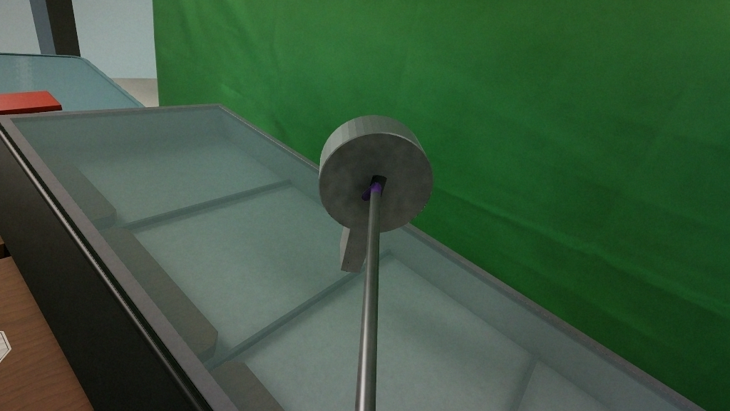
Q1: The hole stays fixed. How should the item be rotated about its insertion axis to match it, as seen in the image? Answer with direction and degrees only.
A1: counterclockwise 29.0 degrees
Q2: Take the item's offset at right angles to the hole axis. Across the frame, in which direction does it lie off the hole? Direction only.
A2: left
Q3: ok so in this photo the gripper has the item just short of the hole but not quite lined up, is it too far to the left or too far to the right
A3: too far to the left
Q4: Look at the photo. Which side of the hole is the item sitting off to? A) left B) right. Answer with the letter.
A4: A
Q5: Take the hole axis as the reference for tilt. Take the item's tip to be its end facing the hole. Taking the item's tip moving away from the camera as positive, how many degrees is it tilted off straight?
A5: 2.4°
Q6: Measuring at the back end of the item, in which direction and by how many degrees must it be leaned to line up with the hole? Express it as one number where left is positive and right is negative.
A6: -7.1°
